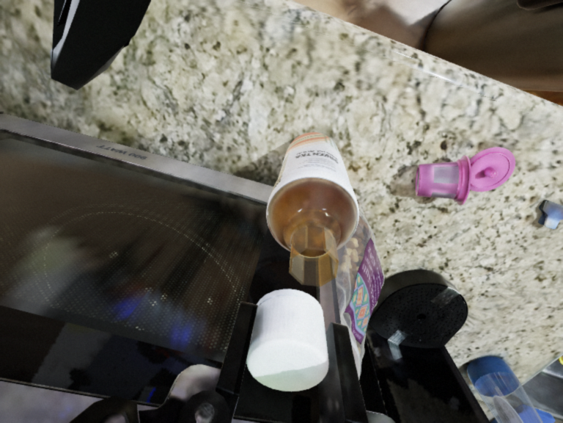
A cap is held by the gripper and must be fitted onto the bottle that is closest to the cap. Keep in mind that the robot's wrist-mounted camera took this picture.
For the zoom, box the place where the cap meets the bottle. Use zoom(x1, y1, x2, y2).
zoom(200, 230, 390, 420)
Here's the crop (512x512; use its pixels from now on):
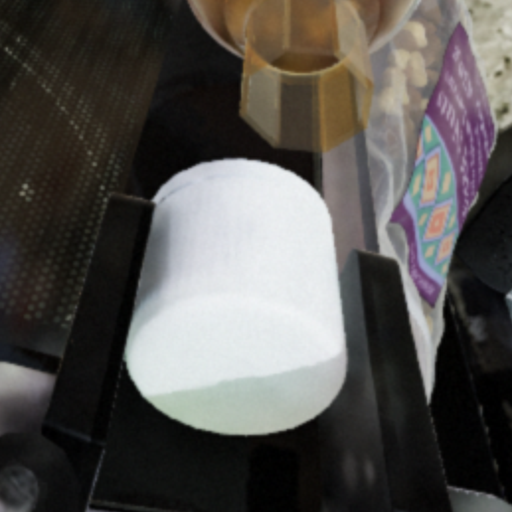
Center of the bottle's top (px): (305, 101)
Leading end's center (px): (238, 227)
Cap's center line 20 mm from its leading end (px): (228, 342)
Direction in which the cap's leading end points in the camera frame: [0.09, -0.46, 0.89]
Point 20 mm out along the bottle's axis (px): (307, 180)
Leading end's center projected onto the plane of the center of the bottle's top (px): (246, 134)
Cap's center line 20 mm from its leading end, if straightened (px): (227, 341)
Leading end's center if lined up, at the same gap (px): (307, 192)
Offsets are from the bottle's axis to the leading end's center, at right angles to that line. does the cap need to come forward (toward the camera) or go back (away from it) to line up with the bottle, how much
forward, 8.9 mm
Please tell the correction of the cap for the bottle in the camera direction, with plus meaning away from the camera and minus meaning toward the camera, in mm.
-8.9 mm
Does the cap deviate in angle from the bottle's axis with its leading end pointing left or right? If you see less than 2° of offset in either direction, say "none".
none
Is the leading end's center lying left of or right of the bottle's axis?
Left
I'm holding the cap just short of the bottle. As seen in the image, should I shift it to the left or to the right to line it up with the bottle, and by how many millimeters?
To the right, 10.9 mm
